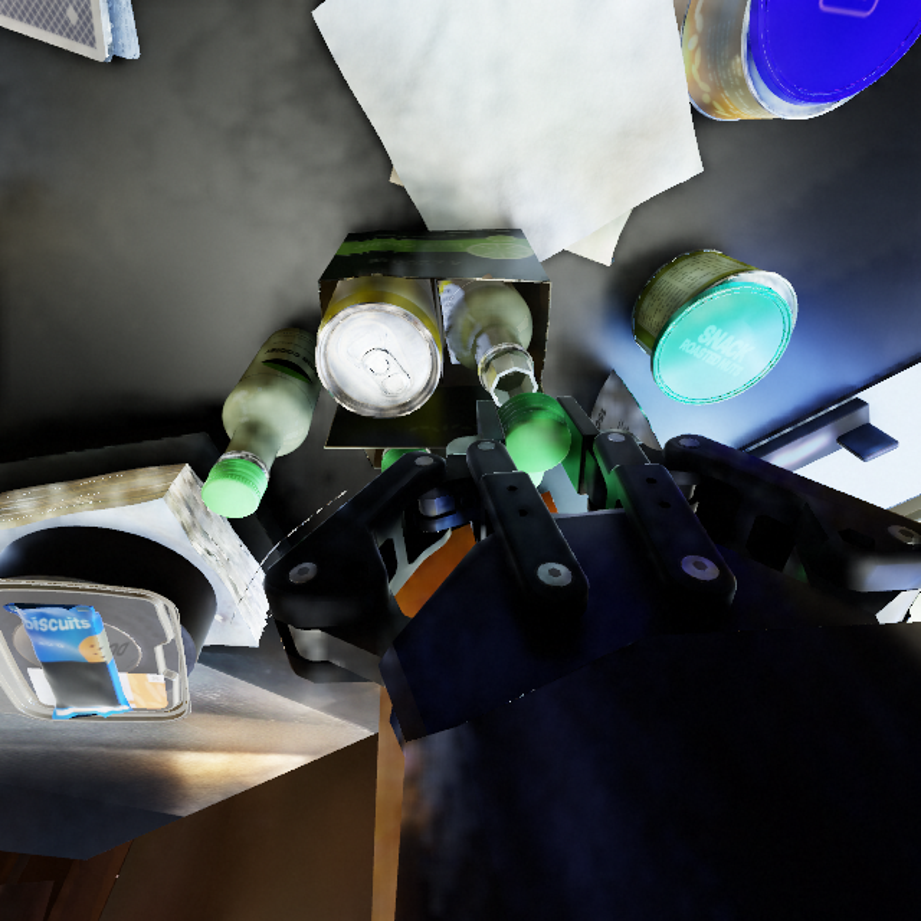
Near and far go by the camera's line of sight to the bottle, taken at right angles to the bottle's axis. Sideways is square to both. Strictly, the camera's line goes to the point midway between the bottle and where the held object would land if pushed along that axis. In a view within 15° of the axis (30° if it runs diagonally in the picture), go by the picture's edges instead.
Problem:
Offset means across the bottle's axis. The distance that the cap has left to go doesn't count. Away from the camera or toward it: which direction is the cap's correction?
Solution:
Away from the camera.
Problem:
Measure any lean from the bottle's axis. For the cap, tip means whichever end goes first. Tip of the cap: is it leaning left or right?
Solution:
Right.
